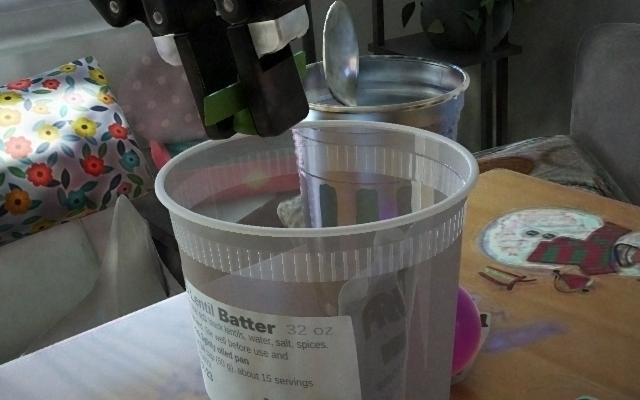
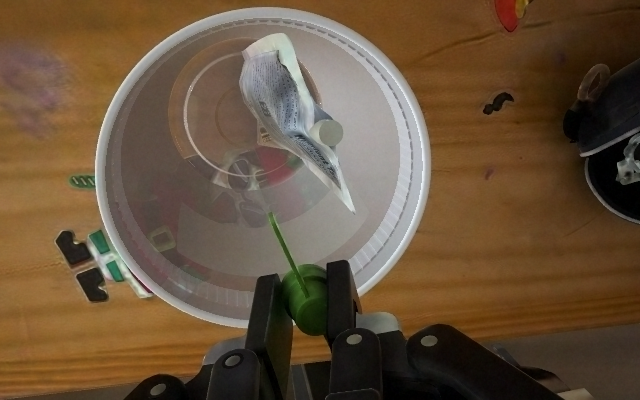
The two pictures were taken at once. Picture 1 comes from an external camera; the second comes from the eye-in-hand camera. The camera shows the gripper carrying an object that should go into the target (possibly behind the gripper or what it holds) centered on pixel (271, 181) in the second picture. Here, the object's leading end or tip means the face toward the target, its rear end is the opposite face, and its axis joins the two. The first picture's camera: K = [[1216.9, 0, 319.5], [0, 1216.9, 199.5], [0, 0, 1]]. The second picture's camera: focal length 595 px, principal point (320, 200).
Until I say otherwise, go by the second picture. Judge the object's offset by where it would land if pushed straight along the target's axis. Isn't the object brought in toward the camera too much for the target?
No

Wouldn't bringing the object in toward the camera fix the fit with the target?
Yes
